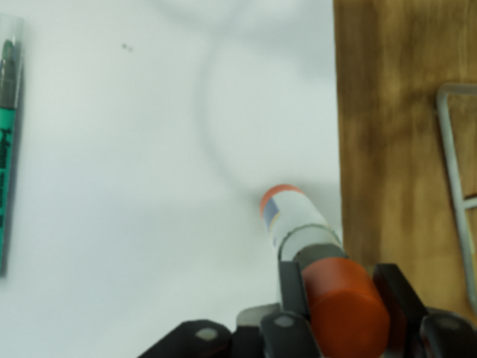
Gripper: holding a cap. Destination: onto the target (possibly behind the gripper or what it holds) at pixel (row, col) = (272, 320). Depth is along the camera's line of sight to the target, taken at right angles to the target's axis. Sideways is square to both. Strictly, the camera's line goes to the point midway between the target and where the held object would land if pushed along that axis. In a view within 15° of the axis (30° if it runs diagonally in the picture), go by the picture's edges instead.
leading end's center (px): [332, 295]
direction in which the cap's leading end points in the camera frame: [0.00, -0.33, 0.94]
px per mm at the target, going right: 2.7

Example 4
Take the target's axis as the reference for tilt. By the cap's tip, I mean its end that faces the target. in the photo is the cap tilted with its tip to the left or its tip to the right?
right

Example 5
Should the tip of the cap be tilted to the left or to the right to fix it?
The tip should be tilted to the left.

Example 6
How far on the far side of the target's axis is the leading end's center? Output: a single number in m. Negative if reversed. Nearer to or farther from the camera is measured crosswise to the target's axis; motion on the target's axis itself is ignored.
0.000
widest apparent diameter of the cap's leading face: 83 px
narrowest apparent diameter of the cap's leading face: 74 px
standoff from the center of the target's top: 0.022 m
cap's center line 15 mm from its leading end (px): [339, 316]
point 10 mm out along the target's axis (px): [326, 282]
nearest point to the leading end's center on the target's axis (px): [333, 296]
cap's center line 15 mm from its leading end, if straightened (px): [344, 315]
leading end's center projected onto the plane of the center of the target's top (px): [319, 271]
